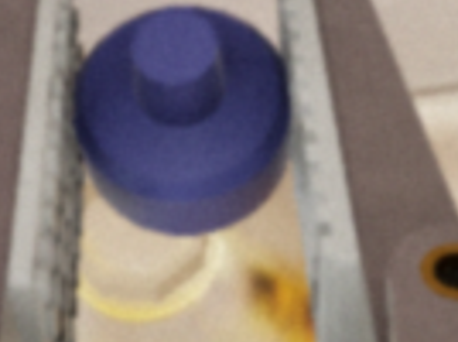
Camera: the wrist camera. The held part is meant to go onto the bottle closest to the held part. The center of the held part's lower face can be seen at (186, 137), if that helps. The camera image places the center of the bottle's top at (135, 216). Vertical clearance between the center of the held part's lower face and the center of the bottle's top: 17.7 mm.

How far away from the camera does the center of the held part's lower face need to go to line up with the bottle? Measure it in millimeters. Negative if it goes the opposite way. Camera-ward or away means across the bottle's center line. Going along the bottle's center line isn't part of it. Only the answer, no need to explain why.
-1
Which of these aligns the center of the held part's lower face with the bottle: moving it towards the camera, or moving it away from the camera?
Towards
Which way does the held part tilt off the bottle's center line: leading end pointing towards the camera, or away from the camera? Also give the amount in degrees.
Towards, 2°
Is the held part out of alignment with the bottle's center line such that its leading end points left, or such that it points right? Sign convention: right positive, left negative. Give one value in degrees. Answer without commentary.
-1
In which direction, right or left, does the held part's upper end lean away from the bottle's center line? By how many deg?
Right, 1°
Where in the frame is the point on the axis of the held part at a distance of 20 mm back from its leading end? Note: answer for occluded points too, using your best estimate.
(175, 55)
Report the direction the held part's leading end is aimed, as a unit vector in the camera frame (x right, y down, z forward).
[0.06, 0.47, 0.88]
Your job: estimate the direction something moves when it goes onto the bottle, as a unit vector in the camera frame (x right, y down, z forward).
[0.07, 0.44, 0.89]
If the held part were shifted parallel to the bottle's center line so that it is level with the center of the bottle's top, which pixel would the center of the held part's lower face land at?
(195, 192)
